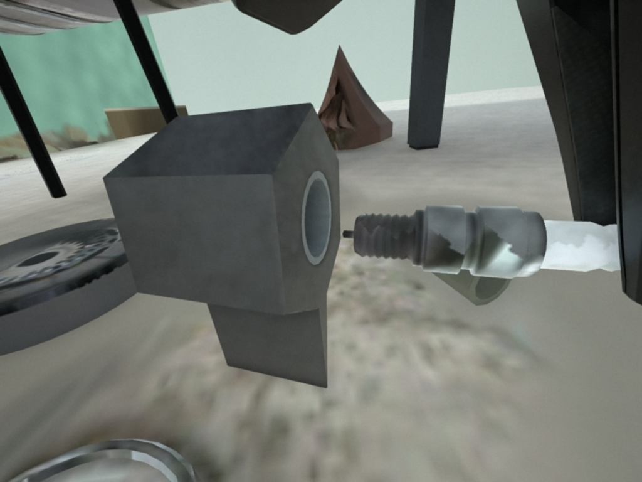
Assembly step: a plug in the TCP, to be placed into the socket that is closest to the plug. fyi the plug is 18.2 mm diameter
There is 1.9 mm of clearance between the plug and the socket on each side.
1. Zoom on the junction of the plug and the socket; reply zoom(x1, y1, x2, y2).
zoom(190, 102, 570, 482)
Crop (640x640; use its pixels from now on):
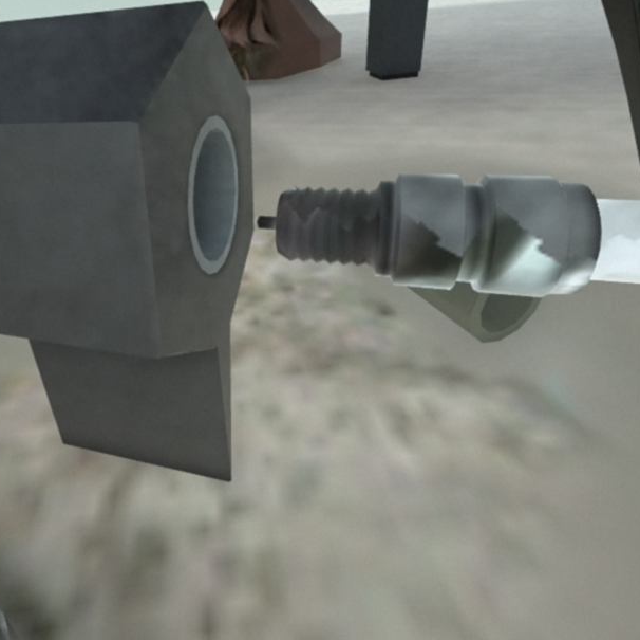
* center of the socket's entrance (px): [217, 196]
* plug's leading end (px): [256, 222]
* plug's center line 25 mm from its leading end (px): [403, 229]
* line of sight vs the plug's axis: 77 degrees
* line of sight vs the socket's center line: 72 degrees
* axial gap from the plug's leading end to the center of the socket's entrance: 5.1 mm
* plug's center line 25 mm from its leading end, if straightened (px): [403, 229]
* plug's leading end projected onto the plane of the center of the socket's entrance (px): [229, 220]
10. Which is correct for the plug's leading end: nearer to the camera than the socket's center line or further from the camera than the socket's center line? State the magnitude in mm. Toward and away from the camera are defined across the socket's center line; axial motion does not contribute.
8.2 mm further
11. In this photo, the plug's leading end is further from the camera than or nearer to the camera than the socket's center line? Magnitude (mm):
8.2 mm further
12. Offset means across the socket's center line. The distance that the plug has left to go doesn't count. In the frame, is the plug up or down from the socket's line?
It's down from the line in the frame.
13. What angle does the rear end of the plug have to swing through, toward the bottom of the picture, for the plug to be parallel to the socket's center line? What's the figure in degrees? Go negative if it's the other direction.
0
